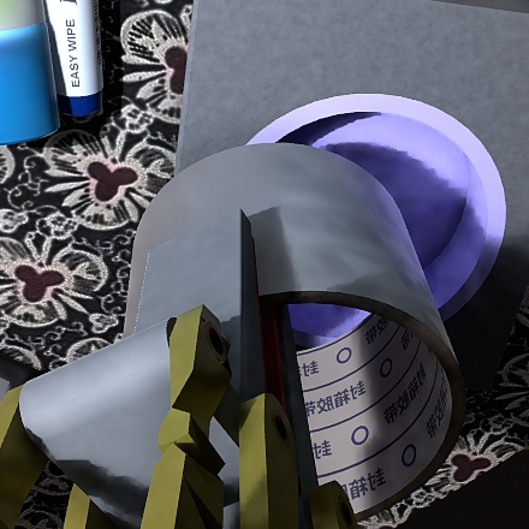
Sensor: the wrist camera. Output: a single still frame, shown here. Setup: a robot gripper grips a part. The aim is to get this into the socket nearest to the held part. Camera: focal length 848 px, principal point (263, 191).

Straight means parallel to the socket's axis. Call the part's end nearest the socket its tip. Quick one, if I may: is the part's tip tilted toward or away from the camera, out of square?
Toward
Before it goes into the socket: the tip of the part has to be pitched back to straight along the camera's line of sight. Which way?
Away from the lens
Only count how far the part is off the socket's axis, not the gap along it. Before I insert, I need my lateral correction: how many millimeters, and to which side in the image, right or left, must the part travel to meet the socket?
26.4 mm, right
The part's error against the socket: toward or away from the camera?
Toward
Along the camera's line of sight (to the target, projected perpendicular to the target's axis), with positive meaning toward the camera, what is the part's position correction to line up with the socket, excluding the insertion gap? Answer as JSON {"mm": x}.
{"mm": -6.0}
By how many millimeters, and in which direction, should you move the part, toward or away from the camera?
6.0 mm away from the camera
